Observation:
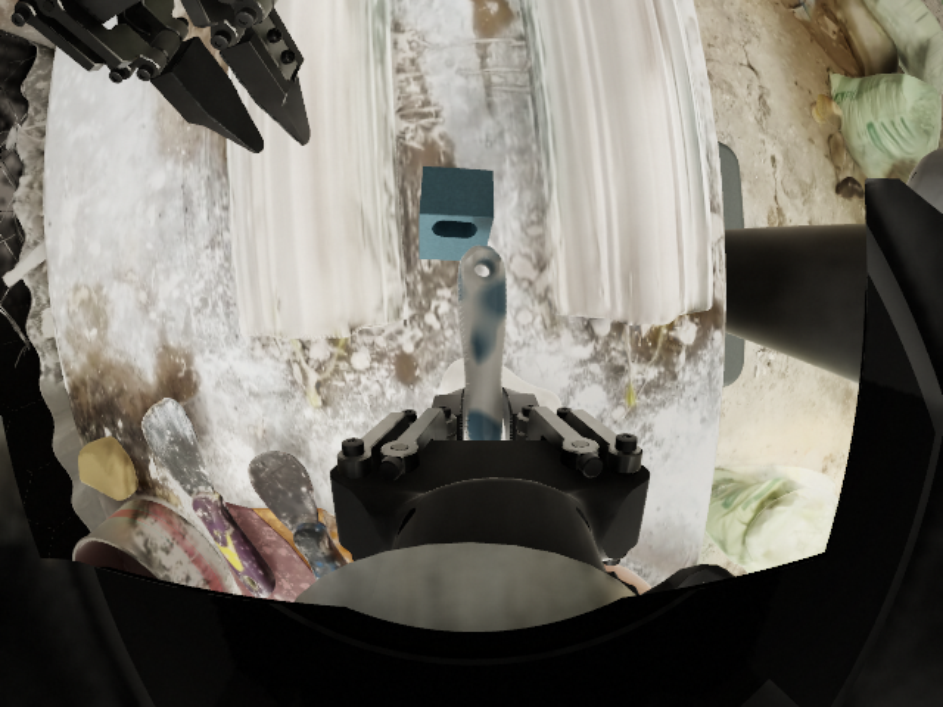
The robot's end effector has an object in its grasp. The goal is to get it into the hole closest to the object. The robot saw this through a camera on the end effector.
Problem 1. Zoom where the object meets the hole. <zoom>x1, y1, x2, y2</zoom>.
<zoom>360, 120, 630, 390</zoom>
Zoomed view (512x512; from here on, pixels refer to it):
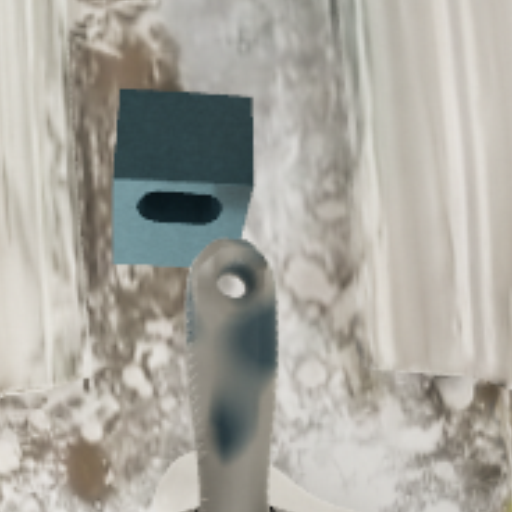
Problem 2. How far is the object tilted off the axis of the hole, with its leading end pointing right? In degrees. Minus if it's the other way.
-1.4
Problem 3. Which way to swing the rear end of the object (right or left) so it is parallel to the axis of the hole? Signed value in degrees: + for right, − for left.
-1.4
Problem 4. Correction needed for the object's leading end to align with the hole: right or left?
Left
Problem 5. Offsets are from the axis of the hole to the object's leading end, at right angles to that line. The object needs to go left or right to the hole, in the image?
Left
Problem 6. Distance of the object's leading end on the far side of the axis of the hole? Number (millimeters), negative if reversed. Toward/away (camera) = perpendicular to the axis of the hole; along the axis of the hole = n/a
-11
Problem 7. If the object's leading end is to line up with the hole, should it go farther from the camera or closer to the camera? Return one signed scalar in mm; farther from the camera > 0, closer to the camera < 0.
11
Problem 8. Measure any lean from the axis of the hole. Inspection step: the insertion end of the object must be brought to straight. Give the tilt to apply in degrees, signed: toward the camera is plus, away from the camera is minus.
-7.7°
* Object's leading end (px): (231, 241)
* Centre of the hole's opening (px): (179, 208)
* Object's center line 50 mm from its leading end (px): (235, 411)
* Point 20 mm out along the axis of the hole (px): (177, 263)
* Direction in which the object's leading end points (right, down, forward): [-0.02, -0.98, 0.20]
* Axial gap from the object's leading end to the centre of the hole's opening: 19 mm
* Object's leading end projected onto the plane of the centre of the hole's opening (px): (230, 188)
